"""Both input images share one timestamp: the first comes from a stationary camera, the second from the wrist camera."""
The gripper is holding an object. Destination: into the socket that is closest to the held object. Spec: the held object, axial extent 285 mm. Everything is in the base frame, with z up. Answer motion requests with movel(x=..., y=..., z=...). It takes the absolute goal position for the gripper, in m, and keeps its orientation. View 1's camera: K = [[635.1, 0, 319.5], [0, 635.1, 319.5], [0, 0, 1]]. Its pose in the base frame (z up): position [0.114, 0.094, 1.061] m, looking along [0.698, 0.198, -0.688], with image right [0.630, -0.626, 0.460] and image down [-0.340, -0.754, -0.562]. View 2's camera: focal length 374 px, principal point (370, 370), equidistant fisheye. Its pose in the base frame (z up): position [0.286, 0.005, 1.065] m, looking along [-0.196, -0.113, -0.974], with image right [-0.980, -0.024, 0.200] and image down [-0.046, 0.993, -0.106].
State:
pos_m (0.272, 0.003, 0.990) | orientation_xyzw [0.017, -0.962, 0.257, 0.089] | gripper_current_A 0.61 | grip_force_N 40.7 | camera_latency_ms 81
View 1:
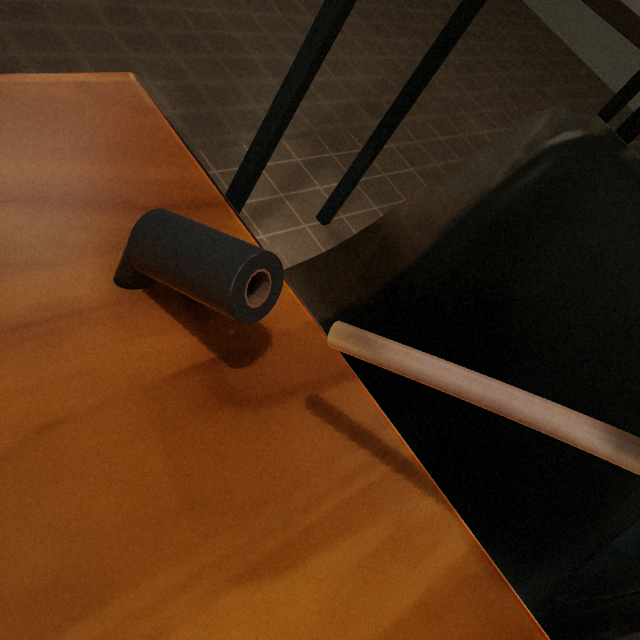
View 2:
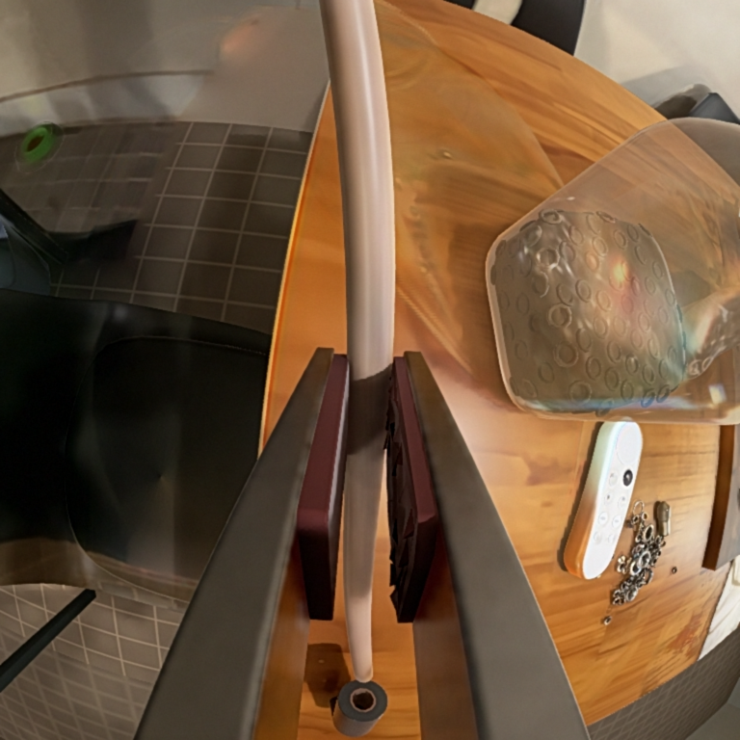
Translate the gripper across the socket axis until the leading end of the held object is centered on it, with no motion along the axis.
movel(x=0.270, y=0.006, z=0.995)
